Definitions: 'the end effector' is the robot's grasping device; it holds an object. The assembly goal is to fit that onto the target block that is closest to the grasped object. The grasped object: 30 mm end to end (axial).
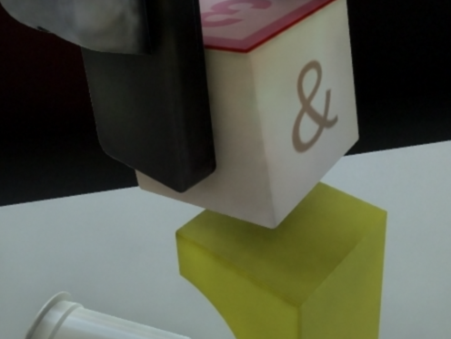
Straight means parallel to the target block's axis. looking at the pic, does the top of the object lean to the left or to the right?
left
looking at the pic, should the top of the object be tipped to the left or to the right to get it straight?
right
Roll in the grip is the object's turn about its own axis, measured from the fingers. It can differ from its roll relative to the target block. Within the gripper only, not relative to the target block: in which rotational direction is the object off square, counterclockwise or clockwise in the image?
Counterclockwise
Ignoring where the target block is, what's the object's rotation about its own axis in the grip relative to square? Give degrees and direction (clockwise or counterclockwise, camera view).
6° counterclockwise
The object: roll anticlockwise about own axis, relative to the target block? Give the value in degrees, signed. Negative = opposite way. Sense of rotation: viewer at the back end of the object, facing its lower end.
5
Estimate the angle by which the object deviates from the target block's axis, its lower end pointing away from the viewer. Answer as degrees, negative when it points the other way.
-4
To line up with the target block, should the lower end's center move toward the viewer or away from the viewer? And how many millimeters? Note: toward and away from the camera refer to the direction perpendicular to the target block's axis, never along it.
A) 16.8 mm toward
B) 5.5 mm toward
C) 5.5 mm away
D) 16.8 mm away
B
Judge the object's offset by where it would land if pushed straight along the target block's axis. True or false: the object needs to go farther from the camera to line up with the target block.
False
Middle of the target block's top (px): [284, 221]
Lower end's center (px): [253, 164]
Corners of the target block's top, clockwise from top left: [172, 232], [273, 158], [389, 210], [299, 309]
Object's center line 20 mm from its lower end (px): [237, 66]
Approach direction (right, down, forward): [-0.01, 0.92, 0.39]
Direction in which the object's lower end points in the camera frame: [0.11, 0.94, 0.33]
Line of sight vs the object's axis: 60°
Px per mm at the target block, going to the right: 5.4
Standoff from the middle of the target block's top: 9.2 mm
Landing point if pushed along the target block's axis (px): [255, 203]
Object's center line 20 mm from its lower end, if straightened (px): [249, 68]
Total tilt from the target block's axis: 7°
